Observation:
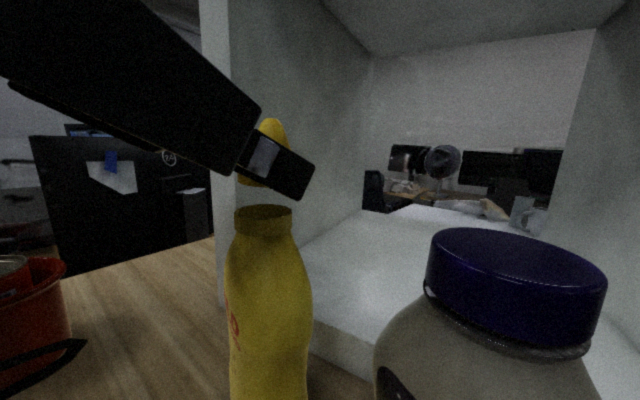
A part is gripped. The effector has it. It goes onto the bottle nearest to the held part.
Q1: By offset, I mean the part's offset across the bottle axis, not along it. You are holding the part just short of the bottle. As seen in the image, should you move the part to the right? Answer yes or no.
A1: No

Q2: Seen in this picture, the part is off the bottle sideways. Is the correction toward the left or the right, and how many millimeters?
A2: Toward the left, 5 mm

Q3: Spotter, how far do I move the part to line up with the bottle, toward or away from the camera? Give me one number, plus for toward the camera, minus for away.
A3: +7 mm
